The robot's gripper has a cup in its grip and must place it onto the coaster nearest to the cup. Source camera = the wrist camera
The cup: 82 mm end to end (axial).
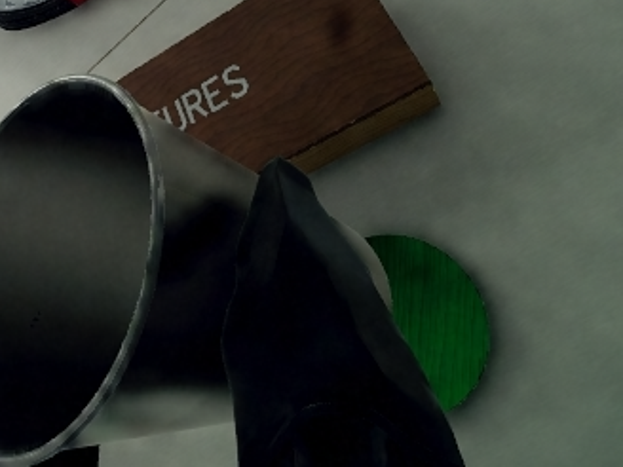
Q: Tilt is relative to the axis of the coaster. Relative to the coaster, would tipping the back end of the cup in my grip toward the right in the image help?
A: Yes
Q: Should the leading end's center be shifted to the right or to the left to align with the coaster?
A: Left
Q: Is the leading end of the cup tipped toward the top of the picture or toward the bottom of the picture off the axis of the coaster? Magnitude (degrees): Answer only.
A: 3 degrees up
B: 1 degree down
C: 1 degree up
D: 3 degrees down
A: D
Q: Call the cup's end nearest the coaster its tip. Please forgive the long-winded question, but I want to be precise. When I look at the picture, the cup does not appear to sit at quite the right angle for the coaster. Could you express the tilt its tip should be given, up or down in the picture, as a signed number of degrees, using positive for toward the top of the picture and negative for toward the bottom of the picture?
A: +3°
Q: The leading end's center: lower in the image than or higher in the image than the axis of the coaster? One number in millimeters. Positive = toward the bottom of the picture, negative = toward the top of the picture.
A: 4.1
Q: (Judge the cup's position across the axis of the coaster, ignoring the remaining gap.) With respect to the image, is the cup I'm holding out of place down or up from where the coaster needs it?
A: down
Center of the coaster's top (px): (391, 323)
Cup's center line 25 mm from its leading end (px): (246, 294)
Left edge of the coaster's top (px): (305, 325)
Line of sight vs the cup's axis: 33 degrees
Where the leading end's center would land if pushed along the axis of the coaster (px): (427, 331)
